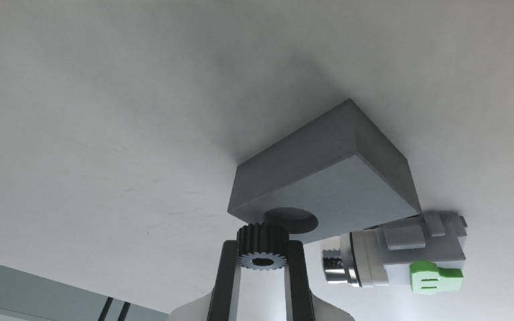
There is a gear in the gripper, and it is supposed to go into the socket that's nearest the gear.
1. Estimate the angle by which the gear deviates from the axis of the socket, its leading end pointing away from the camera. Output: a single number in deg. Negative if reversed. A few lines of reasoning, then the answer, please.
If it were straight, the gear would be seen about 66° from end-on
It's seen about 65° from end-on
Its back end leans 66 - 65 = 1° toward the camera, so its leading end points away from the camera
=> 1

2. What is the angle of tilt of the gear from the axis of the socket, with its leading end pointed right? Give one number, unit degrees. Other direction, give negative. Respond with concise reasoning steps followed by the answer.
Leading end at (262, 233)
10 mm back along its center line: (262, 257)
If it were straight, that would be at (259, 257)
The difference has a component of 2.5 px right
At about 2.53 px/mm, that's 2.5 / 2.53 = 1.0 mm
Its back end leans asin(1.0 / 10) = 6° that way, so its leading end points left
=> -6

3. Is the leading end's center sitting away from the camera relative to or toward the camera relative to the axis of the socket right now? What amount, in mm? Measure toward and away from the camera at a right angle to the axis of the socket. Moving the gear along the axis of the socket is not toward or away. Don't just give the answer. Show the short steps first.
Leading end at (262, 233), socket at (289, 221)
Gap along the axis ≈ 4.9 mm
Pushed straight in, it lands at (264, 223)
Its miss has a component of 4.3 px away from the camera
Scale that way ≈ 1.1 px/mm
Offset = 4.3 / 1.1 = 3.9 mm
=> Away, 3.9 mm
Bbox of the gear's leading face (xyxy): [237, 221, 289, 244]
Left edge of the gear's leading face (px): (236, 233)
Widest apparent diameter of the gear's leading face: 52 px
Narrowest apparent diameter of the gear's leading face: 22 px
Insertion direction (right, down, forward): [0.13, -0.76, 0.63]
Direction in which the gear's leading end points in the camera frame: [0.03, -0.77, 0.64]
